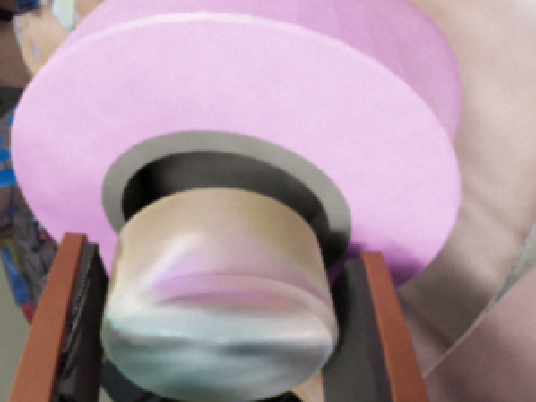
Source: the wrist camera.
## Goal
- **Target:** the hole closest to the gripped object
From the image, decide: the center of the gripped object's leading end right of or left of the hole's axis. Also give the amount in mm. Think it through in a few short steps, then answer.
Leading end at (217, 272), hole at (223, 230)
Gap along the axis ≈ 9.5 mm
Pushed straight in, it lands at (223, 238)
Its miss has a component of 1.9 px right
Scale that way ≈ 4.27 px/mm
Offset = 1.9 / 4.27 = 0.4 mm
So: right, 0.4 mm
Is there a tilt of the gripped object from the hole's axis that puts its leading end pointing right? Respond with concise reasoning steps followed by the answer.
Leading end at (217, 272)
20 mm back along its center line: (219, 348)
If it were straight, that would be at (201, 355)
The difference has a component of 15.5 px right
At about 5.09 px/mm, that's 15.5 / 5.09 = 3.0 mm
Its tail end leans asin(3.0 / 20) = 9° that way, so its leading end points left
So: no
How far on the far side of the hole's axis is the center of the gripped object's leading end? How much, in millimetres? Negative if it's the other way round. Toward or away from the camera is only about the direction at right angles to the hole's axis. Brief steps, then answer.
Leading end at (217, 272), hole at (223, 230)
Gap along the axis ≈ 9.5 mm
Pushed straight in, it lands at (223, 238)
Its miss has a component of 8.2 px away from the camera
Scale that way ≈ 2.38 px/mm
Offset = 8.2 / 2.38 = 3.4 mm
So: +3.4
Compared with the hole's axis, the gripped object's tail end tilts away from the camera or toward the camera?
toward
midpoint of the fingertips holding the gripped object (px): (221, 285)
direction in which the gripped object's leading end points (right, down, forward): [-0.03, -0.52, 0.85]
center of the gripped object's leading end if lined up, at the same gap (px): (216, 265)
